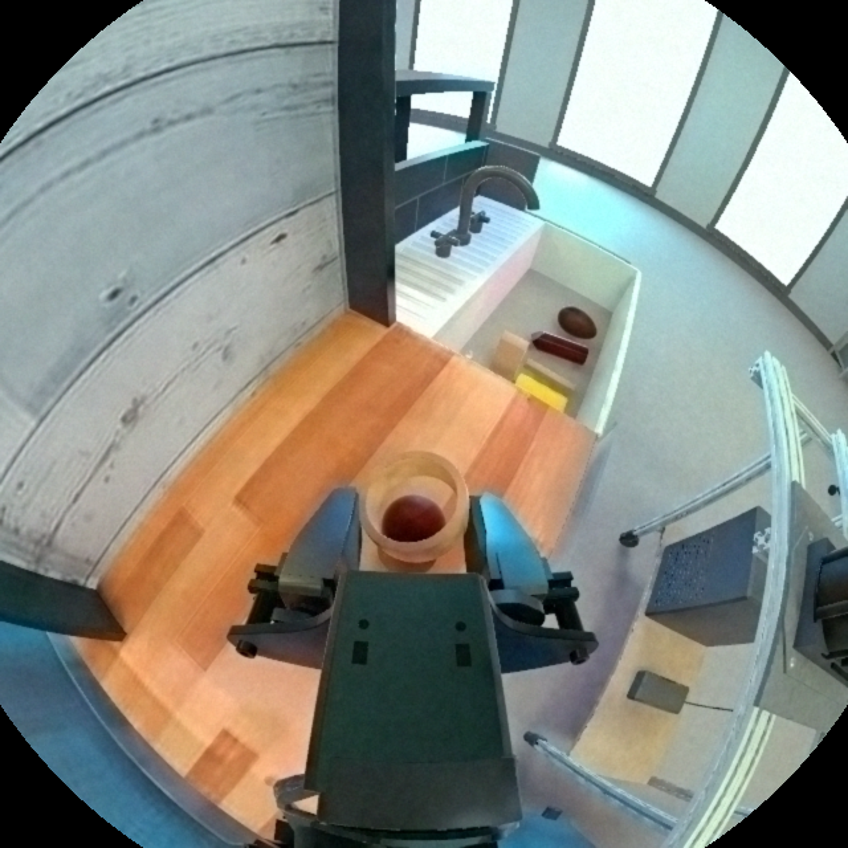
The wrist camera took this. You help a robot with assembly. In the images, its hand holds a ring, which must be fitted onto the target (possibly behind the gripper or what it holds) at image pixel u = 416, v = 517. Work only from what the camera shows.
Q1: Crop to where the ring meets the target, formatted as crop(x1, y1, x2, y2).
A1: crop(370, 440, 520, 590)
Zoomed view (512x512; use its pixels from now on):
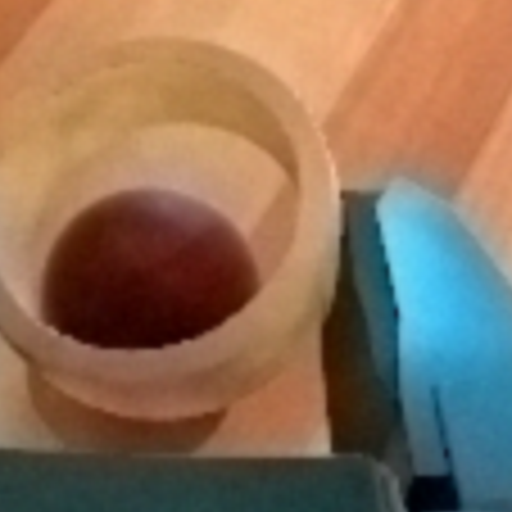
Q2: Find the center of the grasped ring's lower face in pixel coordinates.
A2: (167, 251)
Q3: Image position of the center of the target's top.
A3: (159, 266)
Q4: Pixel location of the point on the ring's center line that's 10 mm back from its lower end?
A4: (149, 218)
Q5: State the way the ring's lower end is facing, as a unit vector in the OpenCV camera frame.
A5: [0.18, 0.58, 0.79]
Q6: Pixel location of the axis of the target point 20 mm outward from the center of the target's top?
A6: (171, 220)
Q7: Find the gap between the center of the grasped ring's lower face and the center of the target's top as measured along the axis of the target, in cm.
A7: 1.0 cm
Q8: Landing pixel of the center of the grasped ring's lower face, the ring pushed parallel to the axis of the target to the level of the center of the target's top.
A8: (161, 272)
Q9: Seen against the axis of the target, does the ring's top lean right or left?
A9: Left
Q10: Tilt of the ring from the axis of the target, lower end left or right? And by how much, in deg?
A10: Right, 17°
